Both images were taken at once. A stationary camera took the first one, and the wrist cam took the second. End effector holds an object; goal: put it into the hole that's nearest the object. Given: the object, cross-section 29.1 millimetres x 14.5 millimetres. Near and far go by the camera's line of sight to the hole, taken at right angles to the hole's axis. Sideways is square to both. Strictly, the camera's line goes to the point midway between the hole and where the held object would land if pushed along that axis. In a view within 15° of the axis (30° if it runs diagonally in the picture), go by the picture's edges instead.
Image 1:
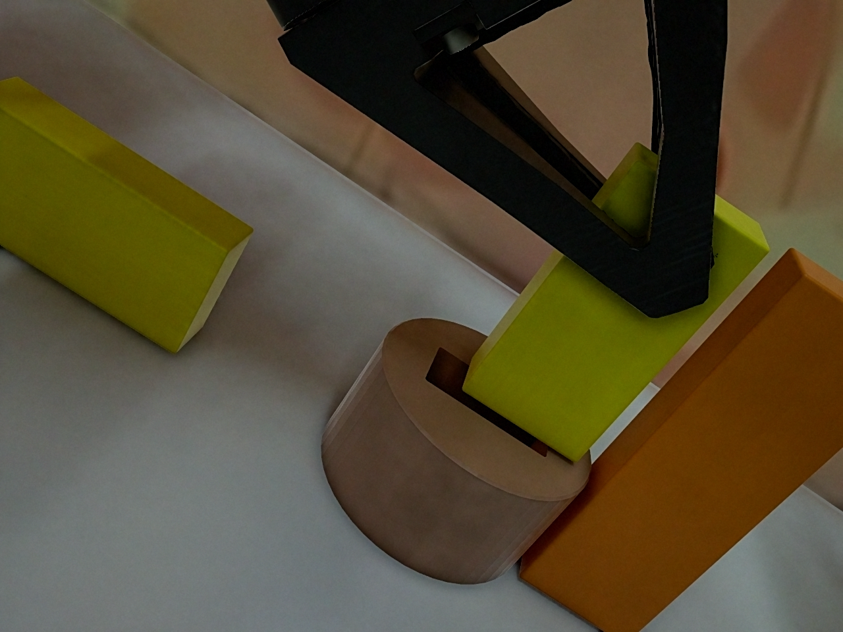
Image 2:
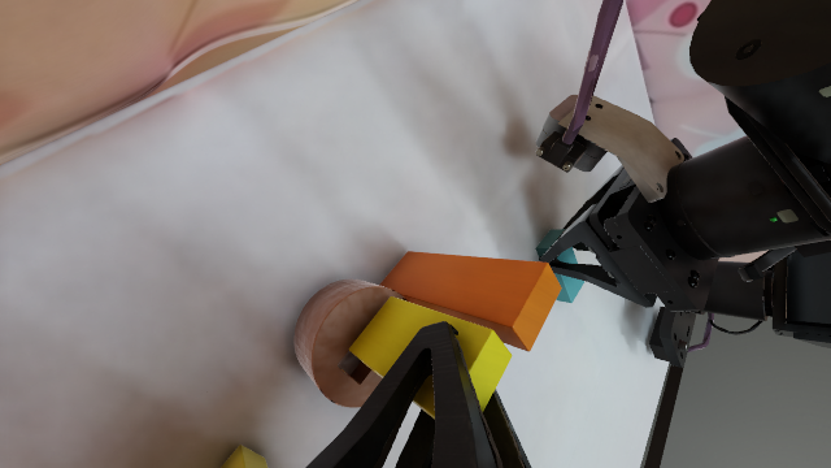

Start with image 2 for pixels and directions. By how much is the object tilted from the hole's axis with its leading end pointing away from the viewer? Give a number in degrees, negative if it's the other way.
-1

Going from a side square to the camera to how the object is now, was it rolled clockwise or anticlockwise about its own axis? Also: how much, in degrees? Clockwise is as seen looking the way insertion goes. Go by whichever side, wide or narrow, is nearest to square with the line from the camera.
clockwise, 13°

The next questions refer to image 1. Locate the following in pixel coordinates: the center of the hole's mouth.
(491, 400)

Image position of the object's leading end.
(521, 410)

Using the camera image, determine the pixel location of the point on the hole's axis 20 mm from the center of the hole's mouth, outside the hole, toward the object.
(544, 333)

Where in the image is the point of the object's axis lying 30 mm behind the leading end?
(605, 309)

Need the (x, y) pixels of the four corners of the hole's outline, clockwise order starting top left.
(439, 346), (552, 419), (546, 458), (424, 379)

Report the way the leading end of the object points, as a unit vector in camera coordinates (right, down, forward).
[-0.50, 0.73, 0.47]

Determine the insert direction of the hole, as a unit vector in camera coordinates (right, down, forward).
[-0.50, 0.73, 0.46]

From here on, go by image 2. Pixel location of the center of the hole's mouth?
(371, 346)

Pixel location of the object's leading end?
(380, 330)

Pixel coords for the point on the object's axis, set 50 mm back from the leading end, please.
(458, 372)

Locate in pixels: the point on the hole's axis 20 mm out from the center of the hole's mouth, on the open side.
(395, 361)

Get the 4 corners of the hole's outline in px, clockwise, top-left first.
(383, 308), (402, 329), (359, 385), (336, 365)

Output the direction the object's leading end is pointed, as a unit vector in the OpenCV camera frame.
[-0.59, -0.01, 0.81]

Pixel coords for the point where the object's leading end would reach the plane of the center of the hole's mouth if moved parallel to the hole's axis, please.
(379, 330)

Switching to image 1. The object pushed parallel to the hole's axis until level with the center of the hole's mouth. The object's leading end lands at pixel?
(519, 412)
